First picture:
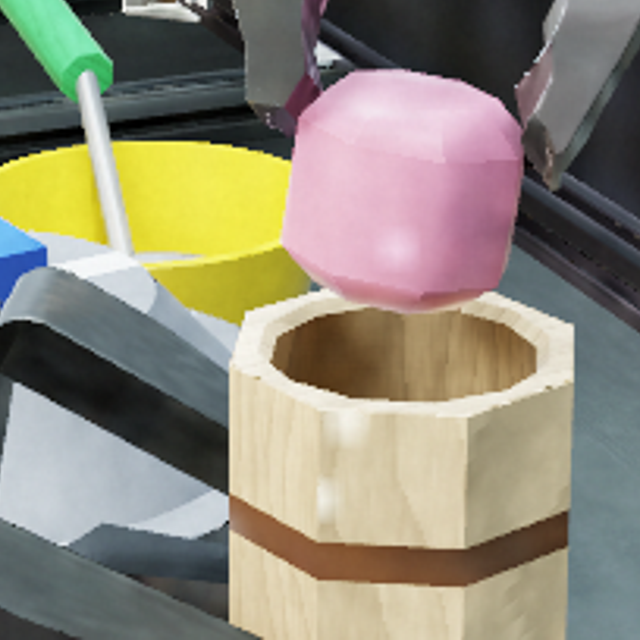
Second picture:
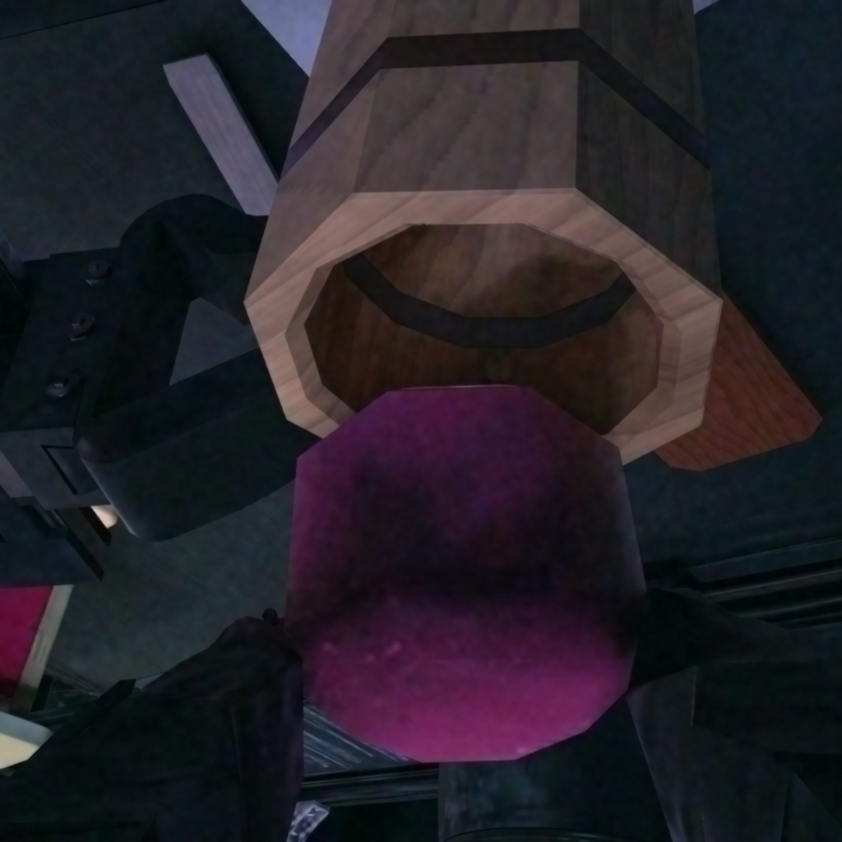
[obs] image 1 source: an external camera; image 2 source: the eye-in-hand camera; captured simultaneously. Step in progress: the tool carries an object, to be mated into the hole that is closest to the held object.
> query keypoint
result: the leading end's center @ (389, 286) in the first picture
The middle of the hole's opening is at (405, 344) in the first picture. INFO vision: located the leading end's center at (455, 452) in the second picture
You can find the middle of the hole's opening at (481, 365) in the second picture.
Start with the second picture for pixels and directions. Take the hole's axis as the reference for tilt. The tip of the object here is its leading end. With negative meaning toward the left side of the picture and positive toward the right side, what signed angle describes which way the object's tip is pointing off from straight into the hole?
-7°

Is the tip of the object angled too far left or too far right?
Too far left

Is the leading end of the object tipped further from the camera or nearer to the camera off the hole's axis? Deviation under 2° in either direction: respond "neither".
Further

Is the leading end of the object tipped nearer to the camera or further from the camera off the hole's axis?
Further

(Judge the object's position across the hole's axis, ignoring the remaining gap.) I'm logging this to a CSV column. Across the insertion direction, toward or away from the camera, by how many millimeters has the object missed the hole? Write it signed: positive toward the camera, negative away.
-2.5
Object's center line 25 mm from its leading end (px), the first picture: (420, 91)
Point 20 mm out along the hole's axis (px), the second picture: (463, 552)
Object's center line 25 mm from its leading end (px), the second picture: (469, 714)
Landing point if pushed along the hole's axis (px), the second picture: (463, 380)
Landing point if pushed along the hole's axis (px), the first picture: (389, 350)

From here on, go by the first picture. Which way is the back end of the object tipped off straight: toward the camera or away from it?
The back end is tipped away from the camera.

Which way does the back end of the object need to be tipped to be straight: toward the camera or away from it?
The back end needs to be tipped toward the camera.
